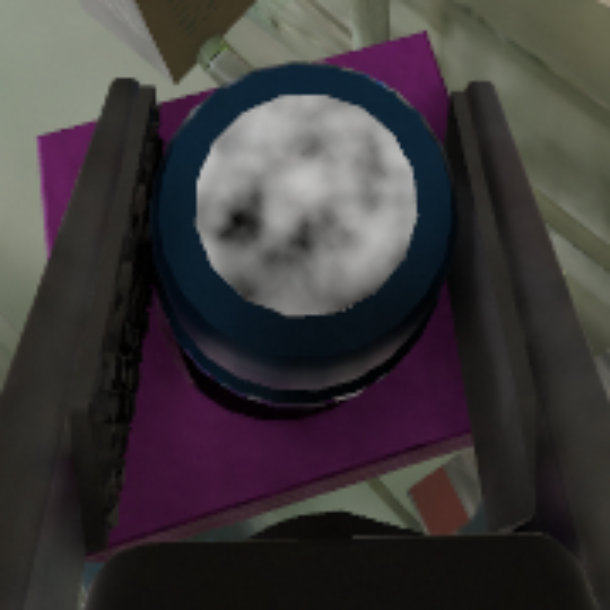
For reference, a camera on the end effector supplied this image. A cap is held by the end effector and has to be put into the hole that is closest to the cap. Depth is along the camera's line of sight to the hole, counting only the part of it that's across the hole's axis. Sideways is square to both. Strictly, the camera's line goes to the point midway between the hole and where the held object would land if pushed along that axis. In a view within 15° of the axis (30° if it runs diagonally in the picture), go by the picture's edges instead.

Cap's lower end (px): [300, 249]
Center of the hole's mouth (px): [285, 274]
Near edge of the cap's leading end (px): [357, 394]
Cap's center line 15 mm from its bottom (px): [304, 220]
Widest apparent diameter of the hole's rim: 277 px
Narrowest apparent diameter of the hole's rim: 258 px
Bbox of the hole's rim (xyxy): [154, 148, 416, 420]
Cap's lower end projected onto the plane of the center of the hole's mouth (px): [314, 288]
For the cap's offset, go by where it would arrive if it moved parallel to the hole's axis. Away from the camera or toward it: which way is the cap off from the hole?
toward
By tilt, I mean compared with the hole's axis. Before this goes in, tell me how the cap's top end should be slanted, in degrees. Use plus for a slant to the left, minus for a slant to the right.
+6°
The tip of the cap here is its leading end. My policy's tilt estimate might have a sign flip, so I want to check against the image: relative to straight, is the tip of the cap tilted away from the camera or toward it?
The tip is tilted away from the camera.
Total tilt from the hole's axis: 8°
